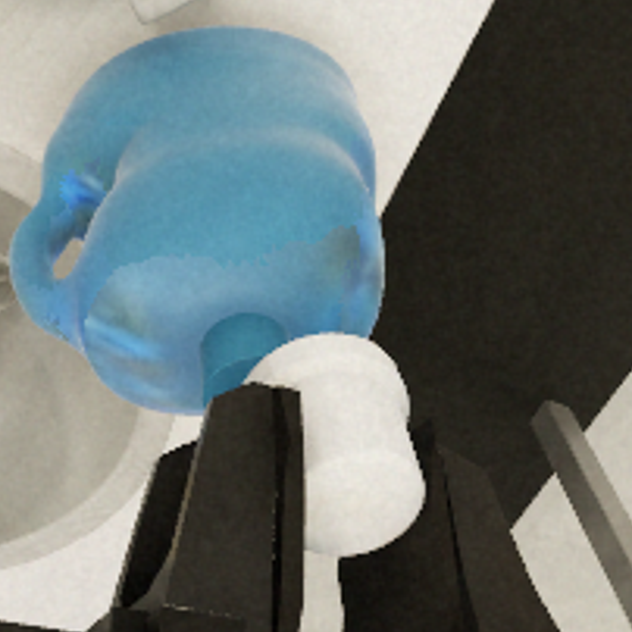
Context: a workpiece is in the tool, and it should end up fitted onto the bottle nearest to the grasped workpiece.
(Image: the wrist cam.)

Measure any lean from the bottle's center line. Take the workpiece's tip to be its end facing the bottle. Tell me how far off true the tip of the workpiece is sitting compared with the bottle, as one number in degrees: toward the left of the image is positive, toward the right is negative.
4°
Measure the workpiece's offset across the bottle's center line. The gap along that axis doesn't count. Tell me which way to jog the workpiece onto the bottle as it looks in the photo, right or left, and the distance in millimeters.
Left, 9.9 millimeters
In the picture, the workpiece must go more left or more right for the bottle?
More left
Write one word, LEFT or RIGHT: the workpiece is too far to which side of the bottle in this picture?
RIGHT
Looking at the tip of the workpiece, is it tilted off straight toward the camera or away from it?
Toward
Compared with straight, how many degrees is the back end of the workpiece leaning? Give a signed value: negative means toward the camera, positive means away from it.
+2°
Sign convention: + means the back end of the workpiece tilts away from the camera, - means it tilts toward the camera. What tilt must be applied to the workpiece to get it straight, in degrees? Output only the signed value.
-2
